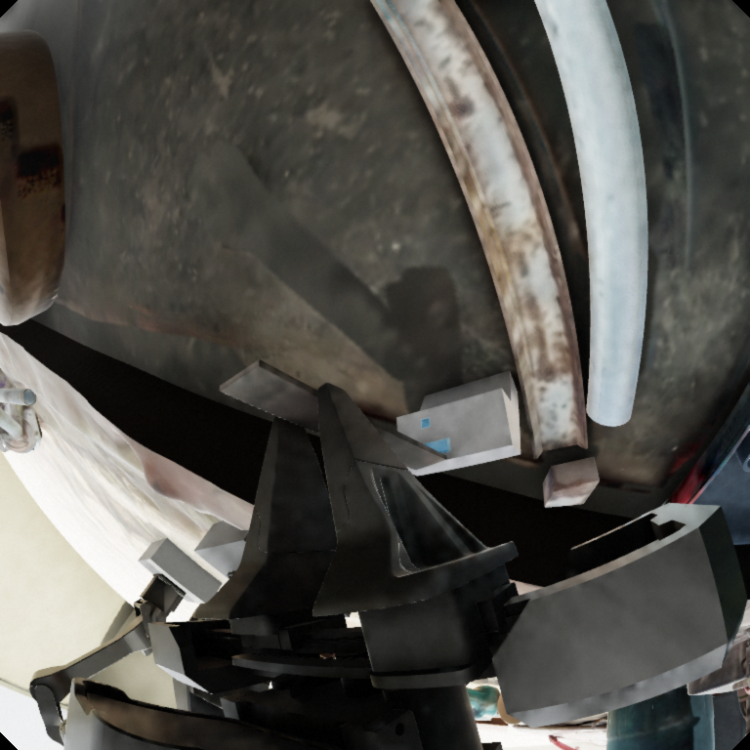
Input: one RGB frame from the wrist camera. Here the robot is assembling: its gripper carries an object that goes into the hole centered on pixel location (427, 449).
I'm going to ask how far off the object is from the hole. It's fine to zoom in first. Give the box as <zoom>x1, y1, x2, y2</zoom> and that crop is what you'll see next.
<zoom>350, 400, 470, 520</zoom>
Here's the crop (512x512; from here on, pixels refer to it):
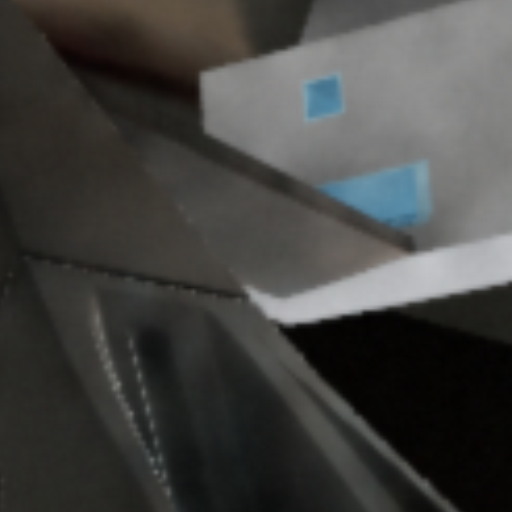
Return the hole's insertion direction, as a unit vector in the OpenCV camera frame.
[0.55, 0.39, 0.74]
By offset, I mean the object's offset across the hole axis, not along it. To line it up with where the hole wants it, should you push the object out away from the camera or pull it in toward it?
Push out
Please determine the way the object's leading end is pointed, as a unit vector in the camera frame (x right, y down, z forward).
[0.60, 0.40, 0.69]
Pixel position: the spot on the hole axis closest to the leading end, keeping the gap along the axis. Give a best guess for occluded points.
[323, 207]
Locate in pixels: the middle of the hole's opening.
[332, 212]
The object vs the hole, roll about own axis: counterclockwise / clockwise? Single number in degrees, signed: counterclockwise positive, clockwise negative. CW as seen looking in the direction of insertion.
8
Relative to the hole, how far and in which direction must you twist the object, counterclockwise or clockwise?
Twist it 8° clockwise.
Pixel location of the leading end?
[349, 271]
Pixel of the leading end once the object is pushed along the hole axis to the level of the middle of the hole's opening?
[358, 275]
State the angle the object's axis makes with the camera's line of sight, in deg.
32 deg
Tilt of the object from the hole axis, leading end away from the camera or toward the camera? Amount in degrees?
toward, 5 deg
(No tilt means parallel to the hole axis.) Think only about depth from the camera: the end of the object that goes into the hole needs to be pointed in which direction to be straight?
Away from the camera
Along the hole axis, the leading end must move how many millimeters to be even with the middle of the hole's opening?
2.8 mm
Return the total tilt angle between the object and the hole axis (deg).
5 deg
